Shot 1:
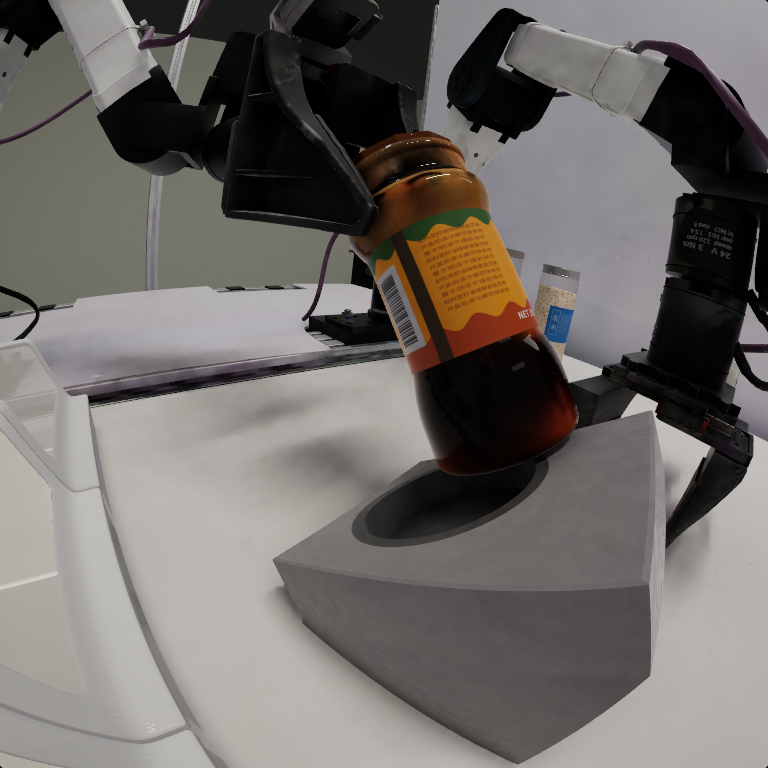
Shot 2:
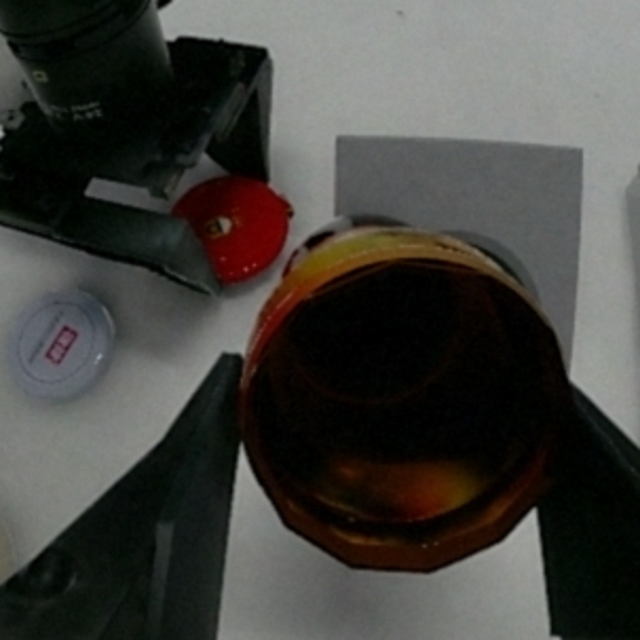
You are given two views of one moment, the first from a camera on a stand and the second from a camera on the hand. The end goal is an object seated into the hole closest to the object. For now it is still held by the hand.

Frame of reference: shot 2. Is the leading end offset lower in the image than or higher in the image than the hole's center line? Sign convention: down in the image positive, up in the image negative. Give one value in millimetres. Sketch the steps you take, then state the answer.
Leading end at (364, 295), hole at (452, 326)
Gap along the axis ≈ 1.8 mm
Pushed straight in, it lands at (363, 294)
Its miss has a component of 32.1 px up in the image
Scale that way ≈ 2.43 px/mm
Offset = 32.1 / 2.43 = 13.2 mm
Final answer: -13.2
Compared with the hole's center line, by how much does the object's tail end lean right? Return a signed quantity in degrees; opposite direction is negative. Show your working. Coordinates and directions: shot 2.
Leading end at (364, 295)
50 mm back along its center line: (374, 323)
If it were straight, that would be at (375, 320)
The difference has a component of 0.9 px left
At about 3.16 px/mm, that's 0.9 / 3.16 = 0.3 mm
Its tail end leans asin(0.3 / 50) = 0° that way
Final answer: 0
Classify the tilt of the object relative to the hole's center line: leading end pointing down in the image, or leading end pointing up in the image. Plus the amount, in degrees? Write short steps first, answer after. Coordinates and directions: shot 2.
Leading end at (364, 295)
50 mm back along its center line: (374, 323)
If it were straight, that would be at (375, 320)
The difference has a component of 2.5 px down in the image
At about 3.1 px/mm, that's 2.5 / 3.1 = 0.8 mm
Its tail end leans asin(0.8 / 50) = 1° that way, so its leading end points up in the image
Final answer: 1° up
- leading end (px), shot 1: (510, 446)
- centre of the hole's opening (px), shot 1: (448, 491)
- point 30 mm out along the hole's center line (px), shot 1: (421, 419)
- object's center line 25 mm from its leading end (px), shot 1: (491, 393)
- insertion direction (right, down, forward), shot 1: [0.35, 0.94, 0.00]
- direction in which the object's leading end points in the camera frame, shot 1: [0.36, 0.93, -0.02]
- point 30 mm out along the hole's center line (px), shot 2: (469, 343)
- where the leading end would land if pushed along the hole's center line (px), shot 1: (511, 450)
